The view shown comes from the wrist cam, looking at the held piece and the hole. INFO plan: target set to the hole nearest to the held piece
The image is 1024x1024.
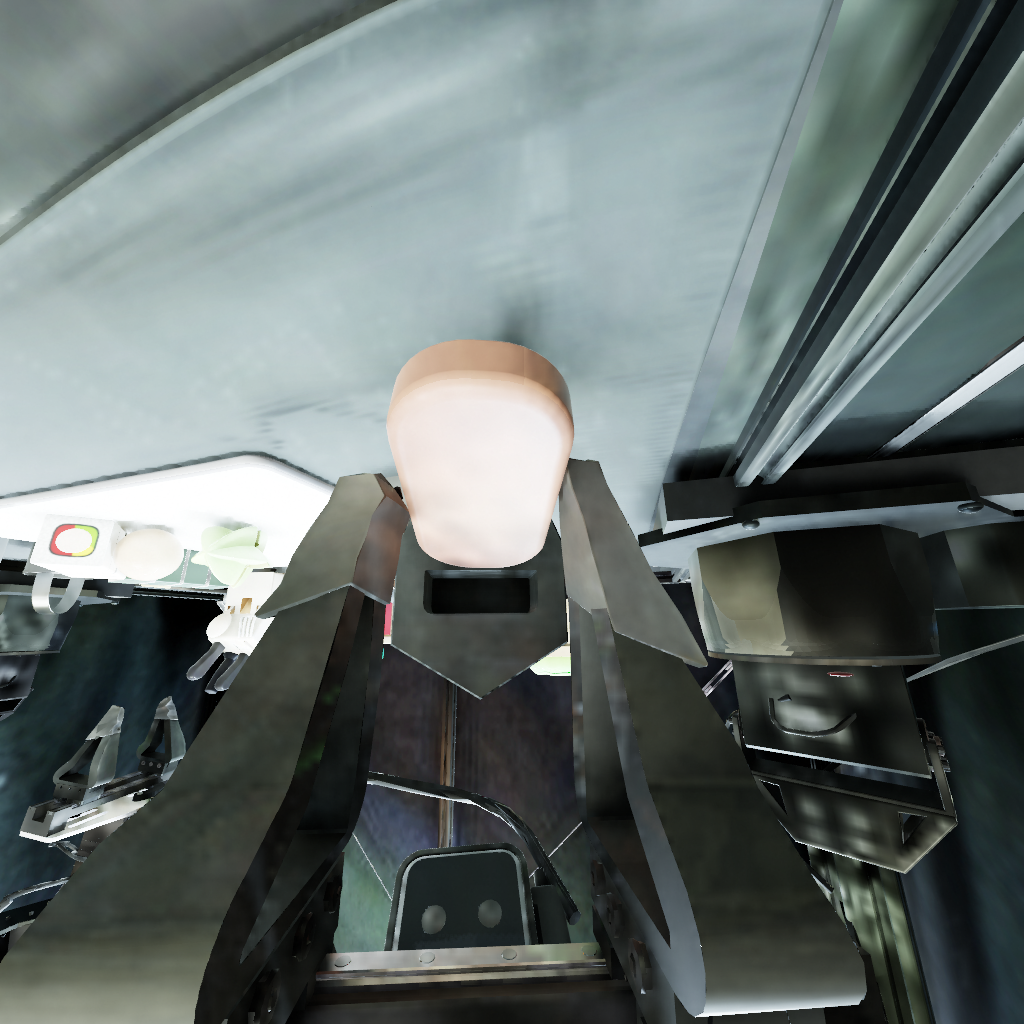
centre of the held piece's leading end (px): (481, 553)
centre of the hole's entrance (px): (481, 591)
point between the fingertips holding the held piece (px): (482, 463)
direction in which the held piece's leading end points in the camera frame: [-0.07, 0.54, 0.84]
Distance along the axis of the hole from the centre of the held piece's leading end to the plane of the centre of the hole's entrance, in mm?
Hard to tell from nearly end-on: probably 1 to 15 mm. A look from the side would settle it.
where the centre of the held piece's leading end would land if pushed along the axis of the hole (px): (481, 560)
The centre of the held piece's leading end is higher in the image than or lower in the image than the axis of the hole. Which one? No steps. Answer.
higher
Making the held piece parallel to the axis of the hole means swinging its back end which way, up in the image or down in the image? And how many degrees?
down, 15.8 degrees
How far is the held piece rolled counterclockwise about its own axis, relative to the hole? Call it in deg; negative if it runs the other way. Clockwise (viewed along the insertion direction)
-1.6
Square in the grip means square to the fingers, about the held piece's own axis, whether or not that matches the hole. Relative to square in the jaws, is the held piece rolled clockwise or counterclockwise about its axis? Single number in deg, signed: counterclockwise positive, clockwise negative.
-0.9
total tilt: 15.8 degrees
